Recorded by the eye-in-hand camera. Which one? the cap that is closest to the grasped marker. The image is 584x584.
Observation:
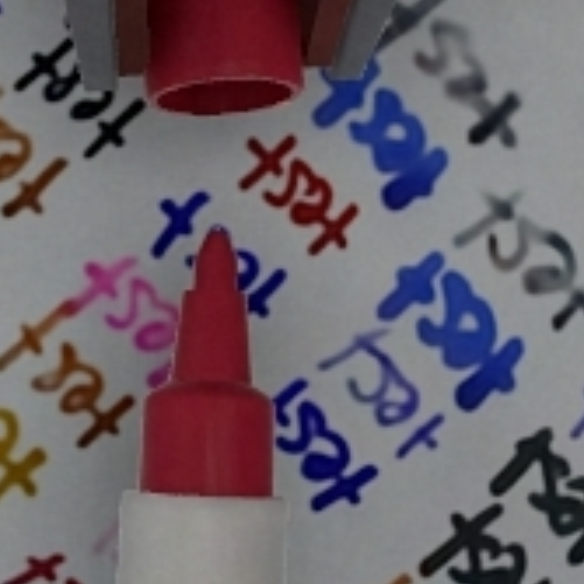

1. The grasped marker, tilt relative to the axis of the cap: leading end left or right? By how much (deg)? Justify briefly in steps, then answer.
Leading end at (217, 227)
30 mm back along its center line: (203, 526)
If it were straight, that would be at (239, 522)
The difference has a component of 35.0 px left
At about 10.0 px/mm, that's 35.0 / 10.0 = 3.5 mm
Its tail end leans asin(3.5 / 30) = 7° that way, so its leading end points right
Final answer: 7° right
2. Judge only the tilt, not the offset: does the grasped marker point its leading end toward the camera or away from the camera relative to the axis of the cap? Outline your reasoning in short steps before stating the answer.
If it were straight, the grasped marker would be seen about 83° from end-on
It's seen about 77° from end-on
Its tail end leans 83 - 77 = 6° toward the camera, so its leading end points away from the camera
Final answer: Away
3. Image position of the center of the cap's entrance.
(224, 97)
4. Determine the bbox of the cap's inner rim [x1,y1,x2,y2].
[156, 79, 293, 114]
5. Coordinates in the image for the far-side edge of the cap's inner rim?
(225, 113)
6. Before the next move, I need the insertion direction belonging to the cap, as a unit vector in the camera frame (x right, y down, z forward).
[-0.07, -1.00, 0.06]
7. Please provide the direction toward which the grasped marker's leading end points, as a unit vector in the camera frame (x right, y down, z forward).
[0.05, -0.99, 0.16]
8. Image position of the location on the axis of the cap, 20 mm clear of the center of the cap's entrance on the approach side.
(239, 293)
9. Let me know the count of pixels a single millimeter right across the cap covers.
9.8
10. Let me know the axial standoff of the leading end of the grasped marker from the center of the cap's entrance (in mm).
13.1
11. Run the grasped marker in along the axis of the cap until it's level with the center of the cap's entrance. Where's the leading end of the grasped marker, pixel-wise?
(208, 102)
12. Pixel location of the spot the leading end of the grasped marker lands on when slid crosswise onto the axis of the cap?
(234, 224)
